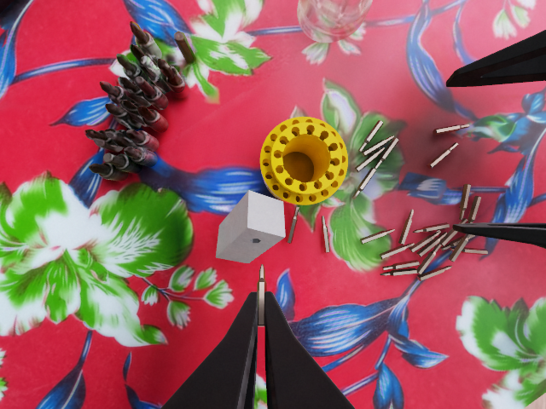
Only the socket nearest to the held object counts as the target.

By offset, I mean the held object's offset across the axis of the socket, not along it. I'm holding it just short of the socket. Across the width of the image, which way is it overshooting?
To the right.
